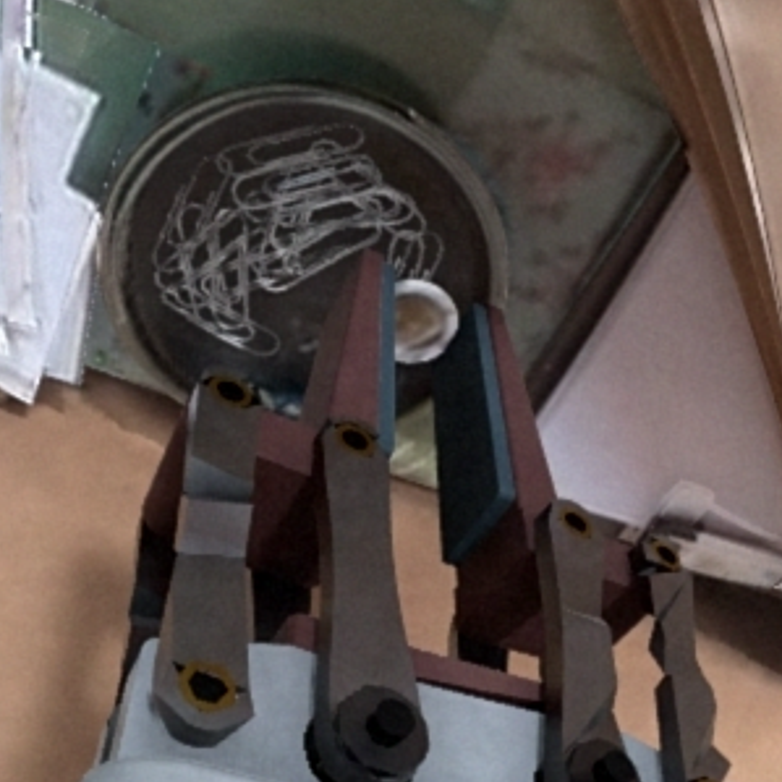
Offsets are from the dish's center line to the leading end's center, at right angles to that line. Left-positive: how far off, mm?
-24.7 mm
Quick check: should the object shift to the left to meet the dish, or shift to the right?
It should shift to the left.
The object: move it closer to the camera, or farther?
Closer
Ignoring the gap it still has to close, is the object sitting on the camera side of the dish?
No
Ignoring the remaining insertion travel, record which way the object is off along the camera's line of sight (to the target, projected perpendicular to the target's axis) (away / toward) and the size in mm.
Away, 5.1 mm
